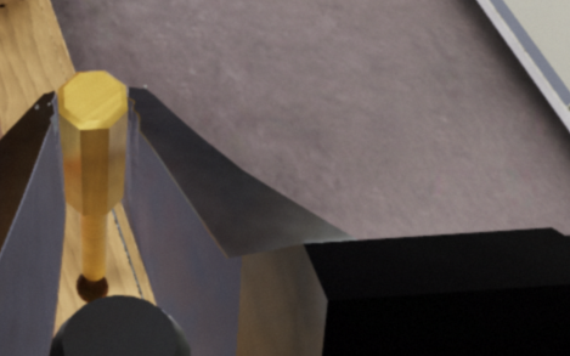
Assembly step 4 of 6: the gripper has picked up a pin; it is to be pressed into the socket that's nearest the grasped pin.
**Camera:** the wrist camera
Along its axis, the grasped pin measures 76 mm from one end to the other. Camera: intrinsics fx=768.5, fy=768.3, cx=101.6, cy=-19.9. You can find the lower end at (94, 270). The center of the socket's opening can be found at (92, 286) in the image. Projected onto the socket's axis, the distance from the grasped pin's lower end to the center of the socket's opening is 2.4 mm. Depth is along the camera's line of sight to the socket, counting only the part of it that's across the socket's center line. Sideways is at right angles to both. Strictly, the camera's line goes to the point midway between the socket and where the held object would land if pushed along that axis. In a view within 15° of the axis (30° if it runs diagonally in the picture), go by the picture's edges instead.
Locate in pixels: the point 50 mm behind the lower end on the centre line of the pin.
(93, 170)

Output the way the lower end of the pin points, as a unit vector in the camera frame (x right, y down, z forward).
[0.00, 0.67, 0.75]

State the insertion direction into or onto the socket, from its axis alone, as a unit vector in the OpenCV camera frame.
[-0.20, 0.61, 0.77]

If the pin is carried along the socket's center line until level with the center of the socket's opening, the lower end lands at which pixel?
(92, 274)

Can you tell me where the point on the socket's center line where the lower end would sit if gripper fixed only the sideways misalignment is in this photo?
(94, 283)

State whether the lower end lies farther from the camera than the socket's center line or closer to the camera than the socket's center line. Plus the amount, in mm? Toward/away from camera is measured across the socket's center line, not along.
farther, 3 mm

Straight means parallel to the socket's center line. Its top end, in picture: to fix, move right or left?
right
